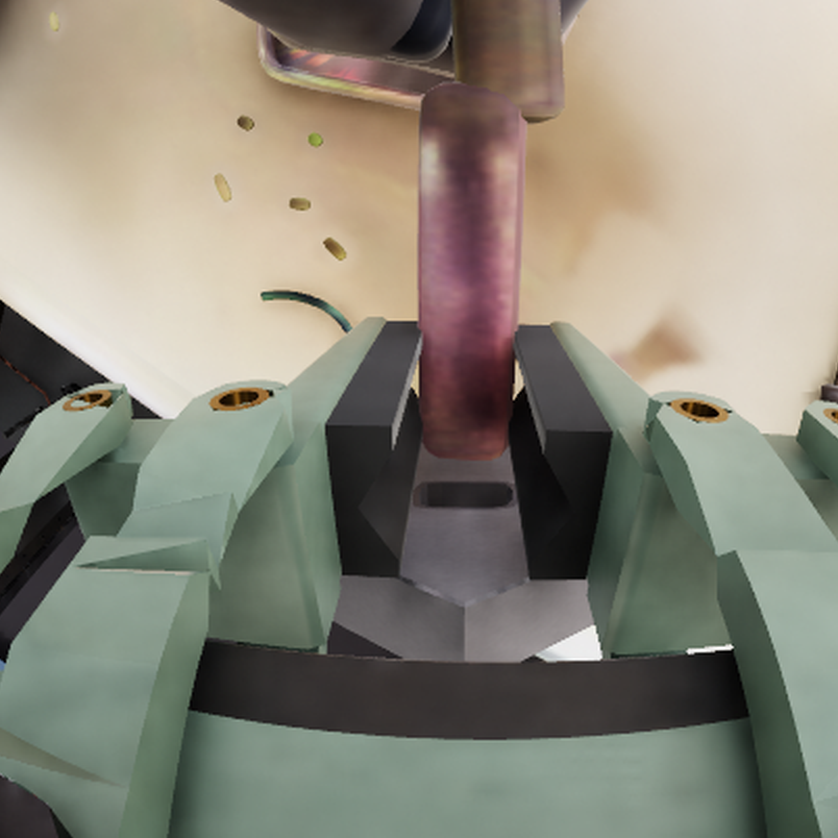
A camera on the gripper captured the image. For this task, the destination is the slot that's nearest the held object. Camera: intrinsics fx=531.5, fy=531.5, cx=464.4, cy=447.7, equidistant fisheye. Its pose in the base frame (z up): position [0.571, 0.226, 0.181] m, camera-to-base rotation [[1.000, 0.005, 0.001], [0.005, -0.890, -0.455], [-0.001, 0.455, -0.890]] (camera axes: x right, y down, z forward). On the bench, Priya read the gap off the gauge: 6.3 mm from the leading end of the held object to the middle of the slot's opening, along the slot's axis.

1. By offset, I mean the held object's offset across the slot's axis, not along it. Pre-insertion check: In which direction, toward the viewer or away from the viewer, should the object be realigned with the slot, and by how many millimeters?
Toward the viewer, 5 mm
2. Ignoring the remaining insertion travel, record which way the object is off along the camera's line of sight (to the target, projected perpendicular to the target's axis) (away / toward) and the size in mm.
Away, 5 mm
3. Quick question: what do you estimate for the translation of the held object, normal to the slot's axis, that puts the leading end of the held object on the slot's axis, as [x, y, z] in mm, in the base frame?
[-0.3, 0.0, 4.9]
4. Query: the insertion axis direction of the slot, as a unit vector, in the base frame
[0.00, -1.00, 0.00]
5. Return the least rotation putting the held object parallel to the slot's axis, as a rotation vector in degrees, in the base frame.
[0, 0, 0]
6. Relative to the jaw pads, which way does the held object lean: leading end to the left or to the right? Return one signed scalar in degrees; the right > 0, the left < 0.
1
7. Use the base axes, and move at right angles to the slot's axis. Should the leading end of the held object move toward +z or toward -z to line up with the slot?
+z
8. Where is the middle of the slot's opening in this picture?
[465, 494]
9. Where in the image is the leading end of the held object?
[467, 456]
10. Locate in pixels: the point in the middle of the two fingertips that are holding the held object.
[466, 376]
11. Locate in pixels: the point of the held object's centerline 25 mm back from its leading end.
[469, 338]
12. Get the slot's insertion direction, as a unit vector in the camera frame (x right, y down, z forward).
[0.00, 0.89, 0.46]
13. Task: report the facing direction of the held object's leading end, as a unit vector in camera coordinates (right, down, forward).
[-0.01, 0.89, 0.46]
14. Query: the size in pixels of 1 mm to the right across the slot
4.9
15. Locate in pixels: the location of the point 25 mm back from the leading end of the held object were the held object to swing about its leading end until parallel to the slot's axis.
[468, 338]
